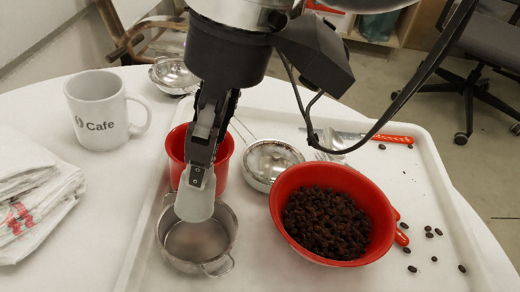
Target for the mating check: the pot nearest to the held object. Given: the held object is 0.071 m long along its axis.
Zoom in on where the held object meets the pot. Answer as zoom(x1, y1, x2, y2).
zoom(110, 122, 280, 292)
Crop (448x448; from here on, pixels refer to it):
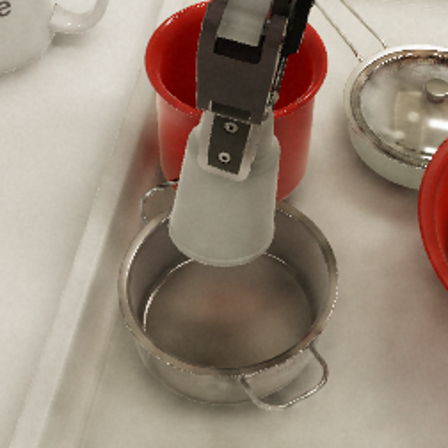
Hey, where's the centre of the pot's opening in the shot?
(230, 276)
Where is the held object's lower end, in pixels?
(221, 228)
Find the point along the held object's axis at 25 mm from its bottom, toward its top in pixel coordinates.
(227, 187)
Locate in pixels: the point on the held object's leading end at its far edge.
(221, 192)
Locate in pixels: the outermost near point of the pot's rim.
(229, 367)
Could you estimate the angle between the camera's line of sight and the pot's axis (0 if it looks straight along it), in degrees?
34 degrees
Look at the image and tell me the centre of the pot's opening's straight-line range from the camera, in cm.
45.0 cm
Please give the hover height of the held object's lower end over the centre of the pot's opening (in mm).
17 mm
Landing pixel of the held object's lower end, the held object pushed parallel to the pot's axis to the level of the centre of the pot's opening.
(221, 250)
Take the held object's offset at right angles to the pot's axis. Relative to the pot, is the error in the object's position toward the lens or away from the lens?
Away from the lens
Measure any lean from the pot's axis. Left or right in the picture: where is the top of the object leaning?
Right
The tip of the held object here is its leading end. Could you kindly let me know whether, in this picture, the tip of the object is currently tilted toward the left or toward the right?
The tip is tilted toward the left.
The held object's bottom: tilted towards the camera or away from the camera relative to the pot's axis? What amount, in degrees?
Towards, 9 degrees
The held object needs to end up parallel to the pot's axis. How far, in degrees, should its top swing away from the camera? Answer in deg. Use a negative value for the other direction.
-9
